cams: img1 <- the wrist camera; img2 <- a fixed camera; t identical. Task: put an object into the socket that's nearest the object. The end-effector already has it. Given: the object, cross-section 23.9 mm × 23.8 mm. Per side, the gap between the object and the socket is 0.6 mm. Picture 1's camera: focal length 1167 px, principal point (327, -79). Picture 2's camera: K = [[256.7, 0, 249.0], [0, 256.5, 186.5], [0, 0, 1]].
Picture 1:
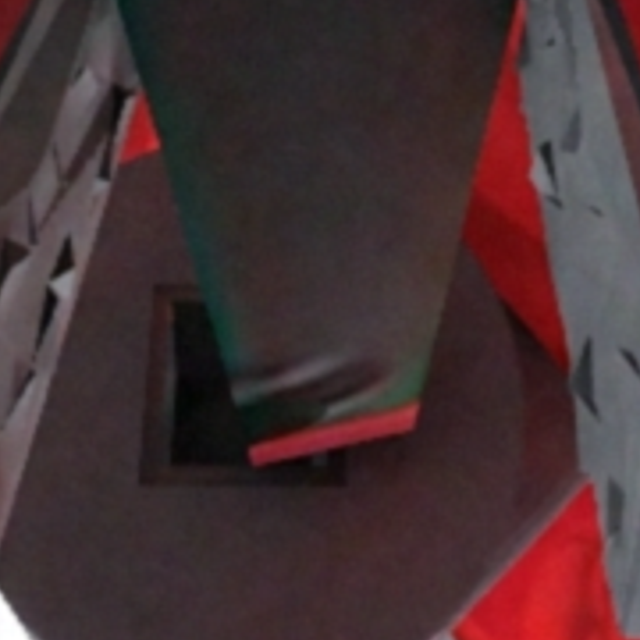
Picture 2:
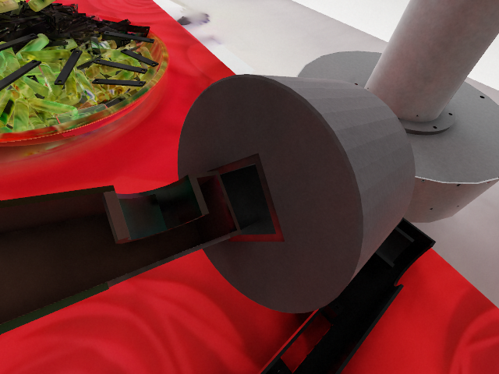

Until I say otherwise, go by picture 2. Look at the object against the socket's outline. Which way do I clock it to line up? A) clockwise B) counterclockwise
A

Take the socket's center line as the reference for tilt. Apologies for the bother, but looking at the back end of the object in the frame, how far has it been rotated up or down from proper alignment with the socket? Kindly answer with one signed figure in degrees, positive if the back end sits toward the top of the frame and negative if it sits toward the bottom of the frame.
+5°

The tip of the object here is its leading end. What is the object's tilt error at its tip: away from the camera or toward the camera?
The tip is off by 5° away from the camera.

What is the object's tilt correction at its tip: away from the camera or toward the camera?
The tip needs 5° toward the camera.

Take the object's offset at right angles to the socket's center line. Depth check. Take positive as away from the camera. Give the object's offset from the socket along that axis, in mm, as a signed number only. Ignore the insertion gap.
+10.5

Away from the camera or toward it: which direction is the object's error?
Away from the camera.

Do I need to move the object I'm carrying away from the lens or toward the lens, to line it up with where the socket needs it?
I need to move it toward the lens.
